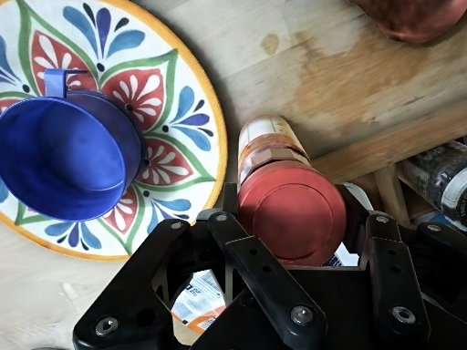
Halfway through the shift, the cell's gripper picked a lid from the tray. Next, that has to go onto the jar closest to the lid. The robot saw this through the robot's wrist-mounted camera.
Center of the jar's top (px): [280, 194]
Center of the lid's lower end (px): [285, 211]
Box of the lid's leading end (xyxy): [234, 160, 335, 258]
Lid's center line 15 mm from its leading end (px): [290, 219]
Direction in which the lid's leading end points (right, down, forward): [-0.01, -0.17, 0.99]
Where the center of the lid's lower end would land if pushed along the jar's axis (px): [280, 195]
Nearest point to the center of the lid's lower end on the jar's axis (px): [284, 209]

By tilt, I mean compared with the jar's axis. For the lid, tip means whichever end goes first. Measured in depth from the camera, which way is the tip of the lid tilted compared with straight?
Away from the camera

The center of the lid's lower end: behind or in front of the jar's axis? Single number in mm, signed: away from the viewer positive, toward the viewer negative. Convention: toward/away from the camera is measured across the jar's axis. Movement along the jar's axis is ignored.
1
